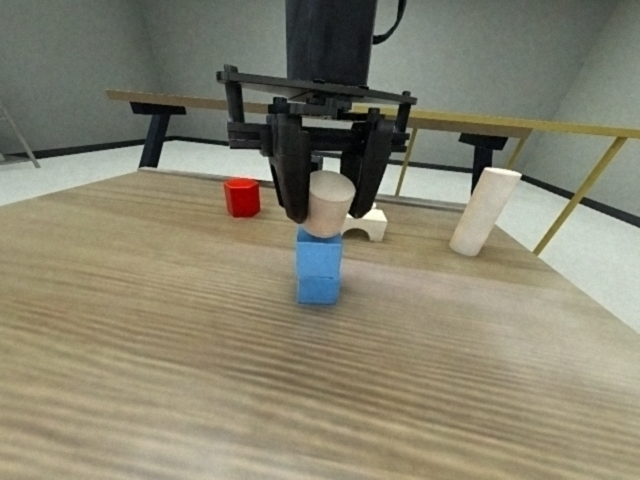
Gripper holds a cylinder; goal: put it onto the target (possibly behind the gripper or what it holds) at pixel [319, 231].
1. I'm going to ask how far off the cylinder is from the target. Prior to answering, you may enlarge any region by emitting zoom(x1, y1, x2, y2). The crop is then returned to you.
zoom(260, 150, 370, 260)
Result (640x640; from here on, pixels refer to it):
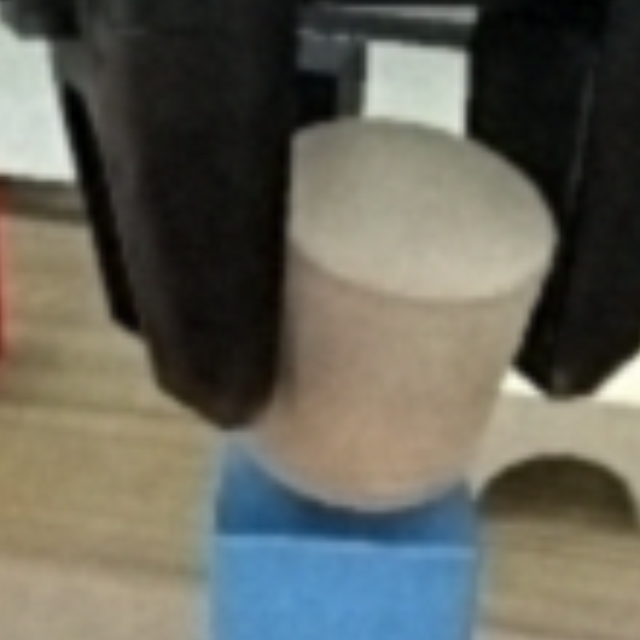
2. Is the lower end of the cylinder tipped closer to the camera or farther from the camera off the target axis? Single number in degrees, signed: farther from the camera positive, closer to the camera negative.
17
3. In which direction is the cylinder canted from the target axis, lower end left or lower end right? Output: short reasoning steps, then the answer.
Lower end at [354, 417]
20 mm back along its center line: [391, 277]
If it were straight, that would be at [369, 245]
The difference has a component of 24.1 px right
At about 9.74 px/mm, that's 24.1 / 9.74 = 2.5 mm
Its upper end leans asin(2.5 / 20) = 7° that way, so its lower end points left
So: left
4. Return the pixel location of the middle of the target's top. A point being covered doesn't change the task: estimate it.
[346, 475]
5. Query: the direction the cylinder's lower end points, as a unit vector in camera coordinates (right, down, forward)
[-0.18, 0.64, 0.75]
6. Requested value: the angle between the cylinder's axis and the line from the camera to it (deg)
47°
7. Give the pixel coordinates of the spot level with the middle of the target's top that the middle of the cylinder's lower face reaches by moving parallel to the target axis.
[349, 475]
